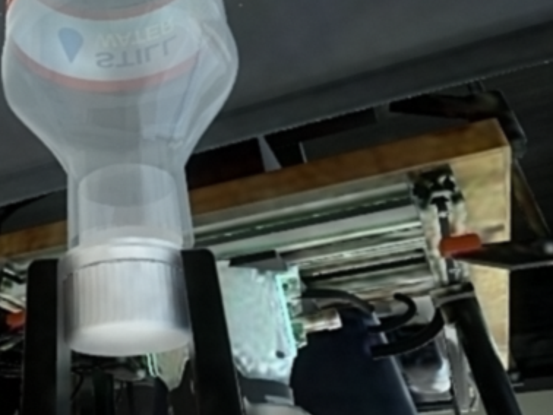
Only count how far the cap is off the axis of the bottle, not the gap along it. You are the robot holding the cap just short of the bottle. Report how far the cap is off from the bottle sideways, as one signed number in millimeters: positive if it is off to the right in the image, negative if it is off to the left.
-1.8 mm
